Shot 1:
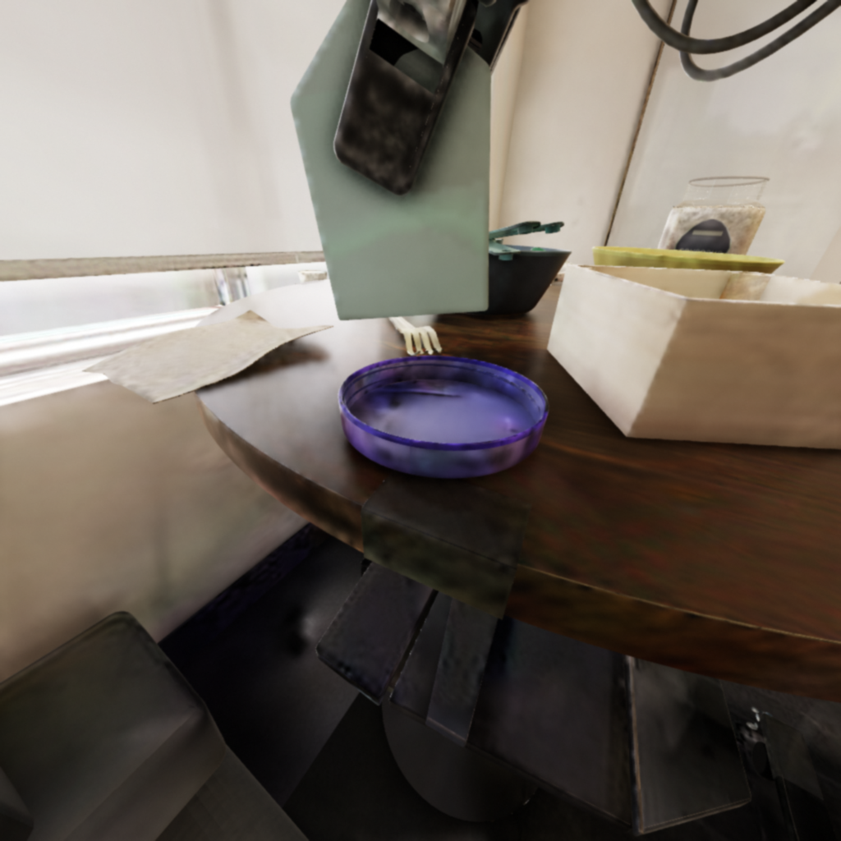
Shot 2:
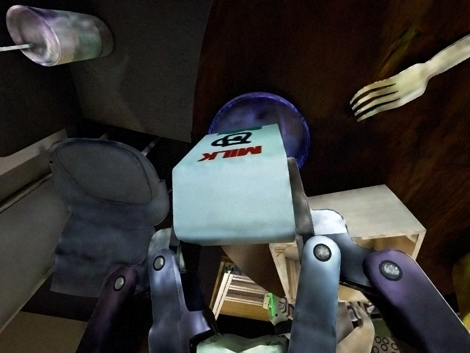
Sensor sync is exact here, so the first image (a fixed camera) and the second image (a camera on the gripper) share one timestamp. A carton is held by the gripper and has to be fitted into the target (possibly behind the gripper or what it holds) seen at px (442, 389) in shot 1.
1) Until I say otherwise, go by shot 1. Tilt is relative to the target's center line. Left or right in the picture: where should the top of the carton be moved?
Right

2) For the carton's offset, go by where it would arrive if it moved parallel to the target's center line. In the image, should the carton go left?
No

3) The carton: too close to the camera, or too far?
Too close
